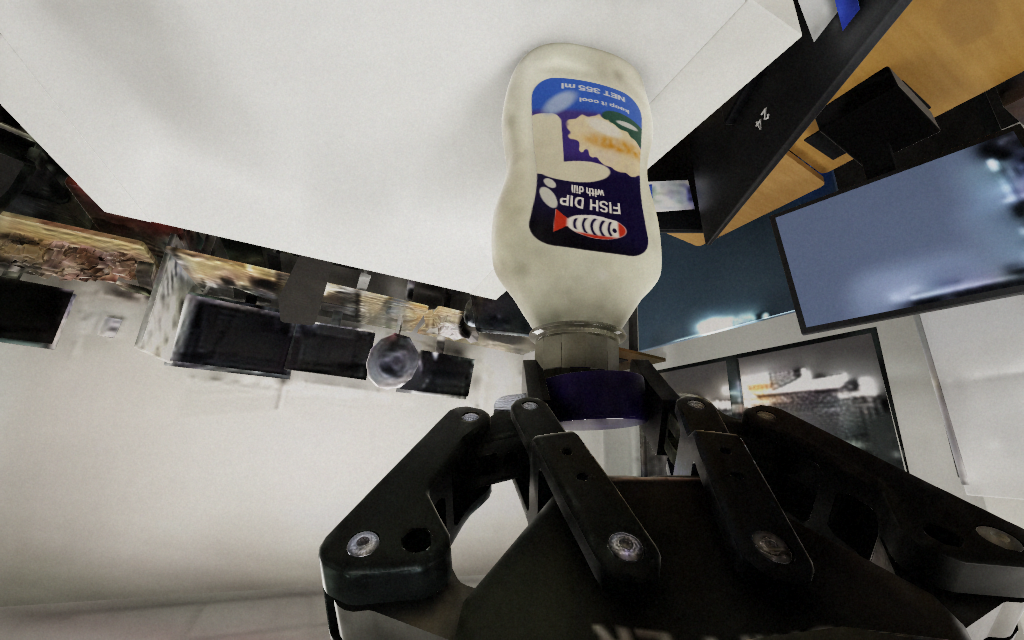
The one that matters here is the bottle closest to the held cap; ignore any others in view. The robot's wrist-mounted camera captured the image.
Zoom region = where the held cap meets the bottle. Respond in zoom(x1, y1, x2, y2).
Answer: zoom(450, 300, 680, 530)
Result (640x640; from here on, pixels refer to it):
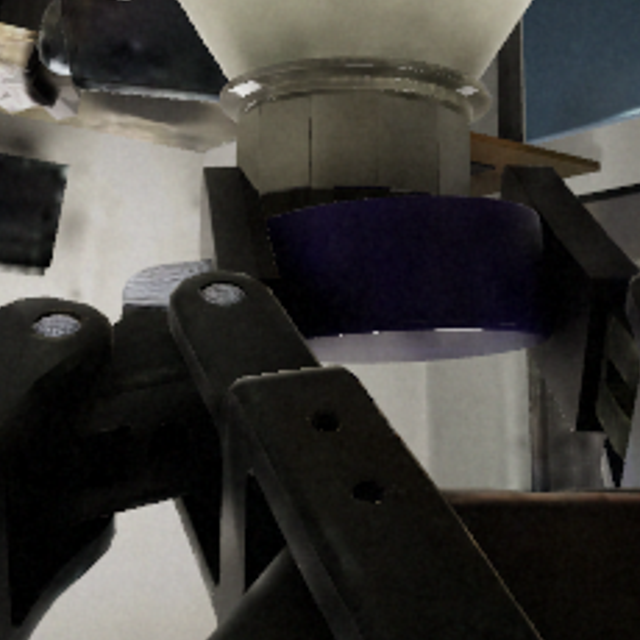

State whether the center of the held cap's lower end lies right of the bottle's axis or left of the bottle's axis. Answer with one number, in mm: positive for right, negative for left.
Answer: 5.4

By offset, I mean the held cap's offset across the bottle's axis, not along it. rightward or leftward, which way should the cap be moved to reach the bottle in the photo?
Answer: leftward

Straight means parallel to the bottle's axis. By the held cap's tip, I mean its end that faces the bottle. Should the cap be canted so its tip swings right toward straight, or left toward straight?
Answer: Right

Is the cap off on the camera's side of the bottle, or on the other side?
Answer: the camera's side

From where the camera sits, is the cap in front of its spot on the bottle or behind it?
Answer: in front

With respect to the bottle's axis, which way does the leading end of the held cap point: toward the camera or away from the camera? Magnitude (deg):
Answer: Away, 1 degree

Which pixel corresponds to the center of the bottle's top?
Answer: x=352, y=212

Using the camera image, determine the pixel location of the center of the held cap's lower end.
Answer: x=389, y=226

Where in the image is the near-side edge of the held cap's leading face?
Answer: x=392, y=191

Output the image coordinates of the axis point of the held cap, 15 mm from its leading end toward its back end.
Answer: x=398, y=334

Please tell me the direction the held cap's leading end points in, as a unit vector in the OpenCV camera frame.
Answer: [-0.01, -0.93, 0.36]

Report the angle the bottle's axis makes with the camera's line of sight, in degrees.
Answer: 79 degrees

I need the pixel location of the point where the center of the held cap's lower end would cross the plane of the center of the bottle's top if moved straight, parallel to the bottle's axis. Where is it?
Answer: x=389, y=204

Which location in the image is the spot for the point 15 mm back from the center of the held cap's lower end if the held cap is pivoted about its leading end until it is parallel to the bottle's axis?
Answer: x=389, y=334
